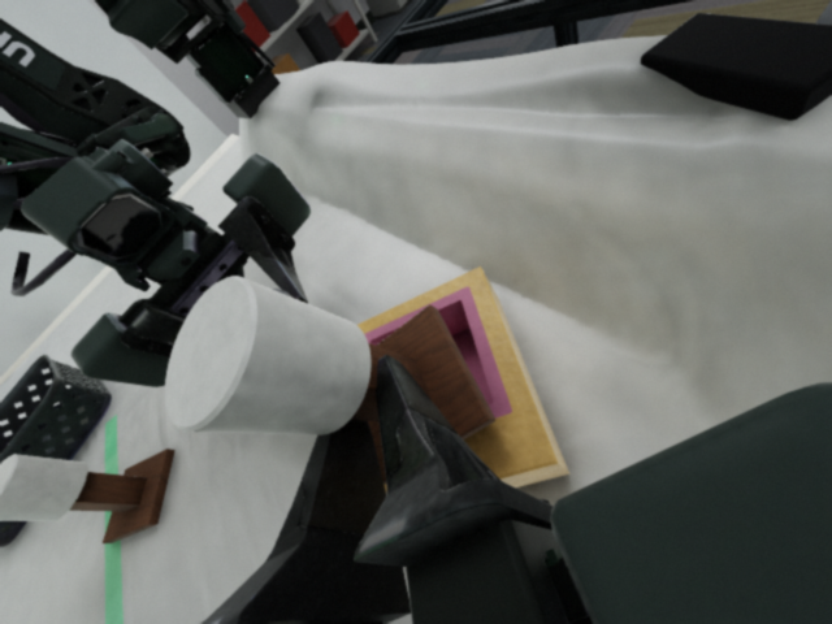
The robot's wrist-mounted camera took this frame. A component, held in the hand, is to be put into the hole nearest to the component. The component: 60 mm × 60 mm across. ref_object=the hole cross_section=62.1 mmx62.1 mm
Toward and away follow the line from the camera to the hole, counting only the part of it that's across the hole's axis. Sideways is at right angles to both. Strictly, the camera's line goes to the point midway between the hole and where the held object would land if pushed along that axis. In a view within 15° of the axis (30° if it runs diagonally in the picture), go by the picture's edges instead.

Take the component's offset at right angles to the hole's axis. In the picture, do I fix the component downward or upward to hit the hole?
Fix it upward in the picture.
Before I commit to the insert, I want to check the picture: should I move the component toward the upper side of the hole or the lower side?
Move it toward the upper side in the picture.
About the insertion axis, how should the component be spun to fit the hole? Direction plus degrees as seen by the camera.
CW 9°
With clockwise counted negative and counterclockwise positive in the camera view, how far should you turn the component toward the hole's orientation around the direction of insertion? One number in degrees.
-9°
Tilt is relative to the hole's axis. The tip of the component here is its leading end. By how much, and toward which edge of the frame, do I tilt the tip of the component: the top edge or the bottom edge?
11° toward the bottom edge
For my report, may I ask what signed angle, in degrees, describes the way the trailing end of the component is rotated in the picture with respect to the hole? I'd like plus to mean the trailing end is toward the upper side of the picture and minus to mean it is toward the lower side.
-11°
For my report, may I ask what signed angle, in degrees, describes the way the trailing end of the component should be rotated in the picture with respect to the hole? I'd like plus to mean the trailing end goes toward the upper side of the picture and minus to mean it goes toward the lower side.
+11°
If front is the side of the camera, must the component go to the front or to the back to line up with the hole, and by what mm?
To the back, 14 mm.
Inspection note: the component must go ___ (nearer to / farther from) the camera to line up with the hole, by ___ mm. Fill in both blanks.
Farther from, 14 mm
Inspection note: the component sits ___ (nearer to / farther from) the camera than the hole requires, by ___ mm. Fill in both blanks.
Nearer to, 14 mm
